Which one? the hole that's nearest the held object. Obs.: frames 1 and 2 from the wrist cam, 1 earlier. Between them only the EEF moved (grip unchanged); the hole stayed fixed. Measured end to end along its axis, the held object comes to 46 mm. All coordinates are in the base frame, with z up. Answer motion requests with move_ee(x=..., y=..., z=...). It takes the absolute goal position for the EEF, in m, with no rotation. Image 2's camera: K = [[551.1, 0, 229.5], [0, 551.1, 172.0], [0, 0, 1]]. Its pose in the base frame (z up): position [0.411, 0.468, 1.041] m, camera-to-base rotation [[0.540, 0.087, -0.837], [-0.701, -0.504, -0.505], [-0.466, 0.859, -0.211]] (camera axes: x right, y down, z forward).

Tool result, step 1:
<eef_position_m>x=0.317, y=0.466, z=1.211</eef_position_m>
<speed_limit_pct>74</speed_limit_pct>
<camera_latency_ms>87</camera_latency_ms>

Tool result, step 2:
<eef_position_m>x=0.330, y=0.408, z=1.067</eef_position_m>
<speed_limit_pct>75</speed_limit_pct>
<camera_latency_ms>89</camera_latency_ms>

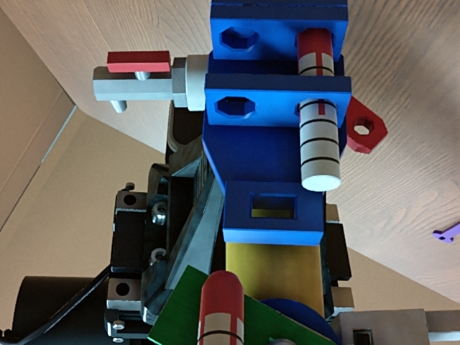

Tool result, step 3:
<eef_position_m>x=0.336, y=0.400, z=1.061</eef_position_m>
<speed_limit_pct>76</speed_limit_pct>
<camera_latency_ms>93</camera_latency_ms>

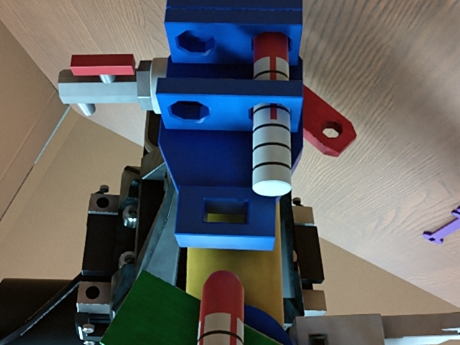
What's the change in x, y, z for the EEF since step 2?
x=0.006, y=-0.008, z=-0.006

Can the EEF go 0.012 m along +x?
move_ee(x=0.348, y=0.400, z=1.061)

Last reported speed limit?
76%
